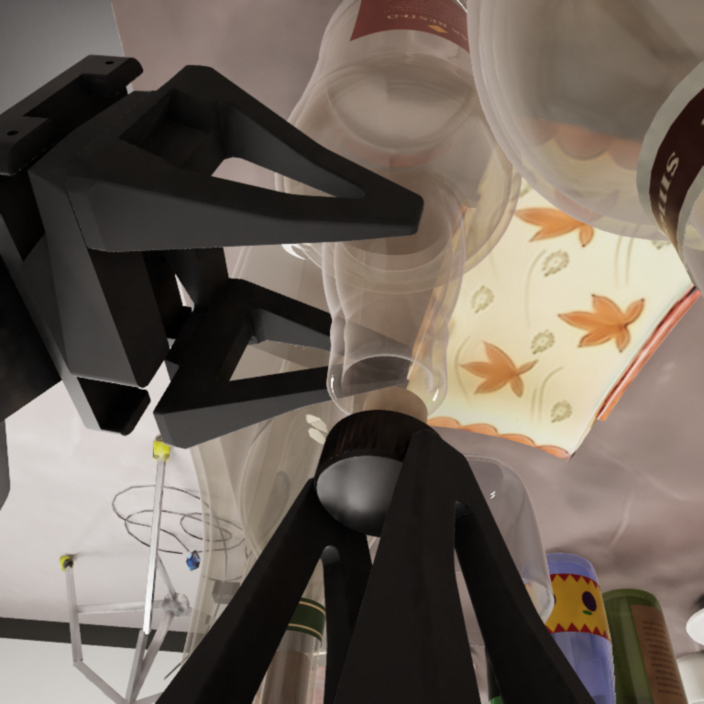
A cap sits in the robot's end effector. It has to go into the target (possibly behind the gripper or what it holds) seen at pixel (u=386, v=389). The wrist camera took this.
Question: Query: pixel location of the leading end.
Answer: [396, 408]
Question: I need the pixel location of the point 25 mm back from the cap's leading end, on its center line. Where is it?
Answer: [380, 490]
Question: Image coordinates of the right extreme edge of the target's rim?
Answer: [433, 391]
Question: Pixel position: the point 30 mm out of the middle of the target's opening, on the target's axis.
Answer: [381, 493]
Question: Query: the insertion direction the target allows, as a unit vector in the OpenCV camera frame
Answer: [0.08, -0.70, 0.71]
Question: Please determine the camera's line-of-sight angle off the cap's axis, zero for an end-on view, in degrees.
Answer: 43.9°
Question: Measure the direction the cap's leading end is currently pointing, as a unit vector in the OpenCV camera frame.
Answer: [0.19, -0.61, 0.77]
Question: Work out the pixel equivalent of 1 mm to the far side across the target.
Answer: 2.7
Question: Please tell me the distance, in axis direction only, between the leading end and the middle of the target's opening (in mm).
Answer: 6 mm
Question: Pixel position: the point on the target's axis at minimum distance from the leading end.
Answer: [385, 408]
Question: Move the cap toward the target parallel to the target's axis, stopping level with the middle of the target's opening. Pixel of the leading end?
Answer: [396, 389]
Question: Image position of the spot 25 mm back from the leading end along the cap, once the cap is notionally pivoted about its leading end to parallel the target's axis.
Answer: [393, 499]
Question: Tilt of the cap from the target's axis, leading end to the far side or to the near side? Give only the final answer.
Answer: far side
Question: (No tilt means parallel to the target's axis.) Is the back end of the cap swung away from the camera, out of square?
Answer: No
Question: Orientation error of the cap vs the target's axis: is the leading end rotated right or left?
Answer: right
